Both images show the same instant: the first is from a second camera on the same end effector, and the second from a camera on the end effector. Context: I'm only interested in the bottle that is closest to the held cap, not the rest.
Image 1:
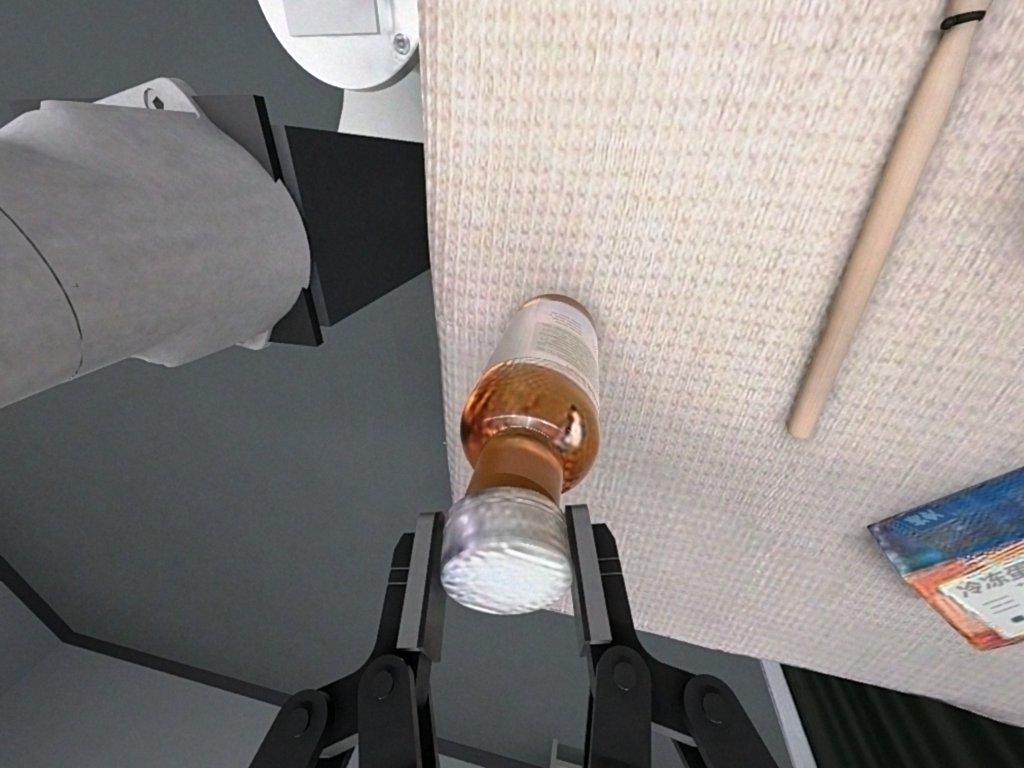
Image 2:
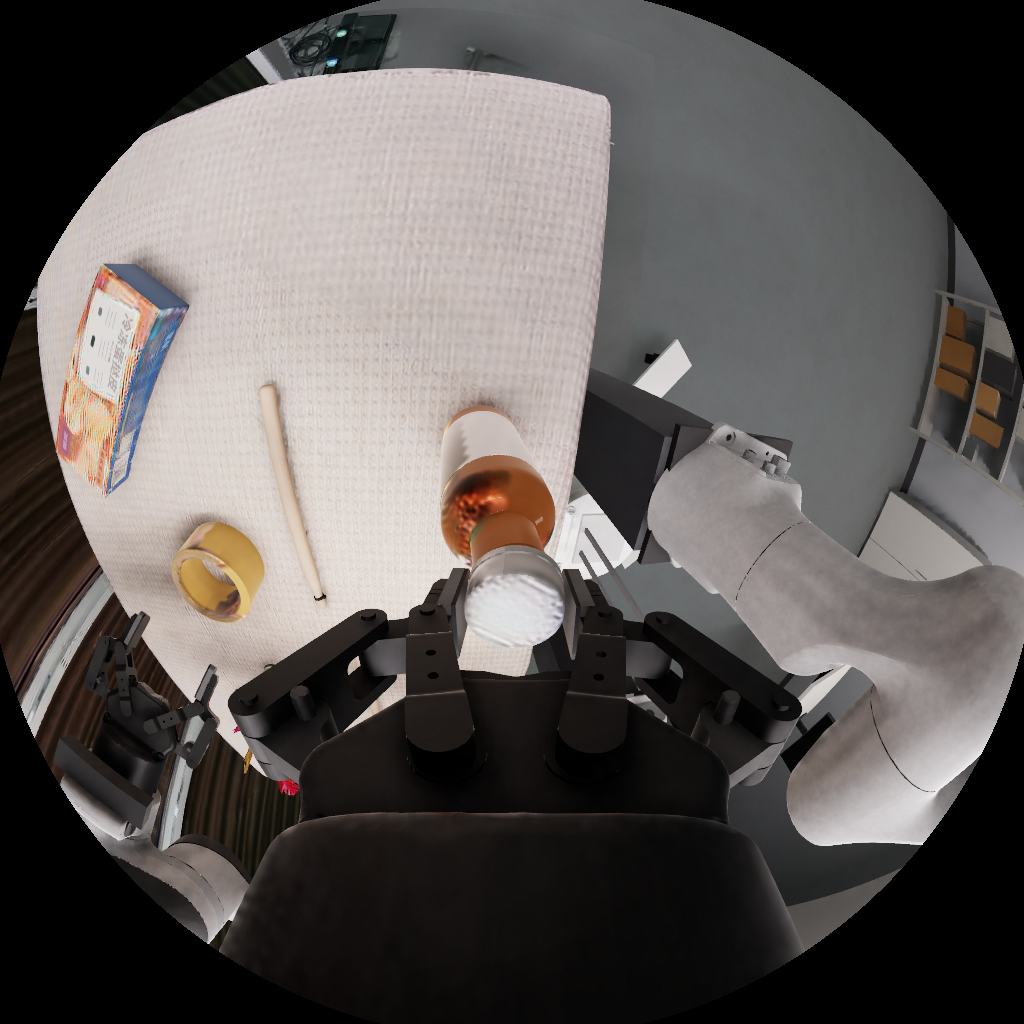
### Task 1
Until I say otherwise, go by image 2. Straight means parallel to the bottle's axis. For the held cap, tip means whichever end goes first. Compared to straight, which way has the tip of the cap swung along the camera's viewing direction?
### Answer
Away from the camera
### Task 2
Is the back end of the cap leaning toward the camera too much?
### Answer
Yes
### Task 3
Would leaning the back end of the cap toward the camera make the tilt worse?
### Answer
Yes
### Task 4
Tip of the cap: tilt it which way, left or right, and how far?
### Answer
10° to the left
